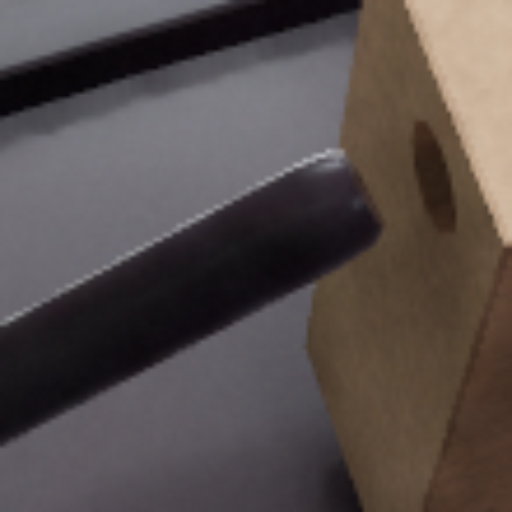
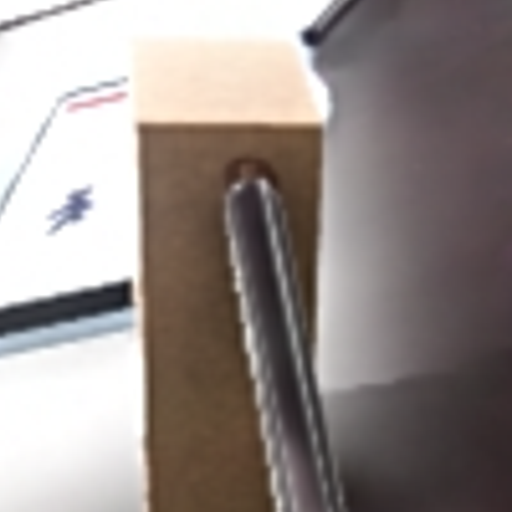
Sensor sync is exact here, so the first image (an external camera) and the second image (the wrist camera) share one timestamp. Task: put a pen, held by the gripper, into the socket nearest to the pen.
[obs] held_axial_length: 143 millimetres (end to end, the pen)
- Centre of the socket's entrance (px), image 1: x=433, y=179
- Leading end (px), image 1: x=364, y=191
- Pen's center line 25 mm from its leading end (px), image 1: x=92, y=335
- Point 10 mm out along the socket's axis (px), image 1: x=314, y=209
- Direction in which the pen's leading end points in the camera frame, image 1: [0.87, -0.46, -0.16]
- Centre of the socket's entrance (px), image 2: x=249, y=185
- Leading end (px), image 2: x=250, y=195
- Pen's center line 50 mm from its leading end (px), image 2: x=299, y=448
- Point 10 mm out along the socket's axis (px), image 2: x=254, y=208
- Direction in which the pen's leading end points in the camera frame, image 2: [-0.20, -0.82, 0.54]
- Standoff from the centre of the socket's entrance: 5.9 mm
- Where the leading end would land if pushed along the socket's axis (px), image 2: x=247, y=182
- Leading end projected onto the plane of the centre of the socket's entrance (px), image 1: x=433, y=173

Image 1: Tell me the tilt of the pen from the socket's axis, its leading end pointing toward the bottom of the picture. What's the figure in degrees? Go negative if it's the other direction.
-13.8

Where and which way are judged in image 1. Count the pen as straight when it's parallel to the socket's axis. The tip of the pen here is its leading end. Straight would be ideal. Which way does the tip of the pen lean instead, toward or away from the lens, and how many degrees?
Toward the lens, 20.0°

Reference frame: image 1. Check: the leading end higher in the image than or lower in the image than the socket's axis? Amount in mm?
Higher, 0.5 mm

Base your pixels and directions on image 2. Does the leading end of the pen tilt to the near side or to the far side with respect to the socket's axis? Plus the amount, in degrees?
Near side, 24.1 degrees

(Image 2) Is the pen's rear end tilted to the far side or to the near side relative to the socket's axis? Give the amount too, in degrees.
Far side, 24.1 degrees
